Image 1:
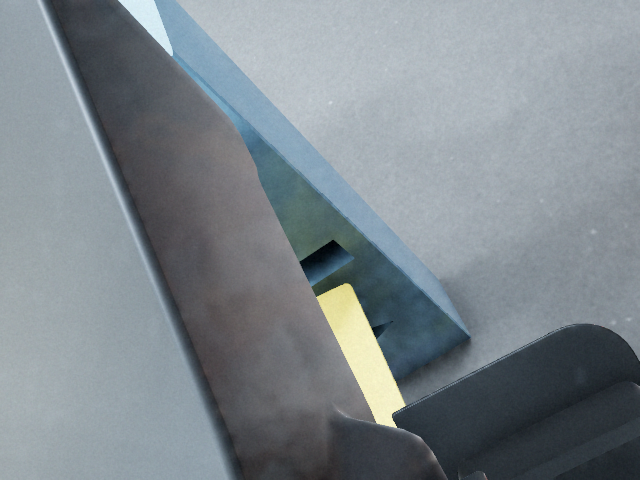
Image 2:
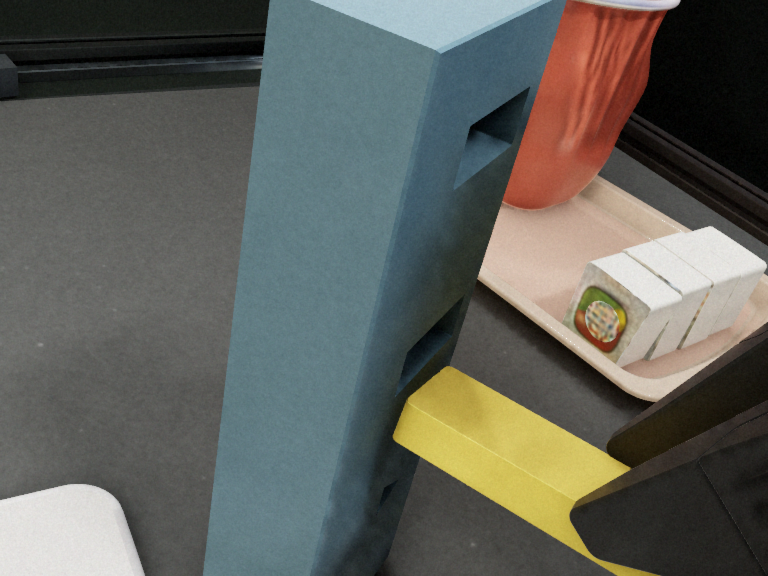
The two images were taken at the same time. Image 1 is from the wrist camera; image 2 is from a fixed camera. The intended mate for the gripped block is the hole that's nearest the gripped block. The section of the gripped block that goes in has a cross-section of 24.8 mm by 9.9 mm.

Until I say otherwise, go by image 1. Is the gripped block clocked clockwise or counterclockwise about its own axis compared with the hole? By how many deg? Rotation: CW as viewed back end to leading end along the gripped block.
14° clockwise
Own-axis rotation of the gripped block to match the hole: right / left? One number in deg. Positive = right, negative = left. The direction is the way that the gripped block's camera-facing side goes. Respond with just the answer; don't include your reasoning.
-14
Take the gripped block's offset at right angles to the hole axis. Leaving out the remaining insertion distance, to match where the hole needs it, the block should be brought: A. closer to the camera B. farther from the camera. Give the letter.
A
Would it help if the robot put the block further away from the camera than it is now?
No
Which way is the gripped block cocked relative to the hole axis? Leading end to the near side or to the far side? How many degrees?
1° to the near side
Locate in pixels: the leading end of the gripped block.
x=312, y=307
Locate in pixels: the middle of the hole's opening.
x=301, y=277
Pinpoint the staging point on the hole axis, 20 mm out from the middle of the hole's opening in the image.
x=328, y=341
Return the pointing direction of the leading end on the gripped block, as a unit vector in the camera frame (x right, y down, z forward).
[-0.34, -0.76, 0.55]
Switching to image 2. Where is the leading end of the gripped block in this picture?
x=419, y=398
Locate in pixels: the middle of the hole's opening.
x=431, y=343
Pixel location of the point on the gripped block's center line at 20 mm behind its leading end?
x=497, y=444
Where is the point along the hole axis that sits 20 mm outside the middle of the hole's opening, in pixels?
x=511, y=386
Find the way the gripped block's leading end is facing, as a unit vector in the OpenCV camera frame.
[-0.83, -0.45, 0.32]
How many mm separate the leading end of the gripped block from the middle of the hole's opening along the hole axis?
2.4 mm
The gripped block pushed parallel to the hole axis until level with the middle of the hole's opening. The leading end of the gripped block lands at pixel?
x=410, y=393
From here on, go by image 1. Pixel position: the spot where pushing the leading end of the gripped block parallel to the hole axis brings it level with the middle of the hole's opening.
x=309, y=300
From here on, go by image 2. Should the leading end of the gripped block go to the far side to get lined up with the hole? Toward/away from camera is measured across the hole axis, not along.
no
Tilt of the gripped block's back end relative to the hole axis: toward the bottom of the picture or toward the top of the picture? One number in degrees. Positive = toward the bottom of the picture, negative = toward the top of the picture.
1
